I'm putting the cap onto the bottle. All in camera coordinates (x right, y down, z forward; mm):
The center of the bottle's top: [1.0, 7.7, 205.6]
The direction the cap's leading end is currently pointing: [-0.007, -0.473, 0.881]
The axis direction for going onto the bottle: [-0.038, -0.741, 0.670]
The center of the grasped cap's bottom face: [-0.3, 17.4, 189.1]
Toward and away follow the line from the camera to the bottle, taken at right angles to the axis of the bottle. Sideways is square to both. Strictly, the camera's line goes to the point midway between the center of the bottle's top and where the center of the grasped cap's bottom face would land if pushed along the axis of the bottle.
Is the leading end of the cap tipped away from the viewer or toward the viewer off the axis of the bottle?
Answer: Away
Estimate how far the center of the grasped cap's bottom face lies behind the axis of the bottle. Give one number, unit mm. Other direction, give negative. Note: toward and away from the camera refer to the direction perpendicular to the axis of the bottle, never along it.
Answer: -5.8
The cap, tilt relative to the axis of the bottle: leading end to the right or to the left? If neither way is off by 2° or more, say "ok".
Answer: ok
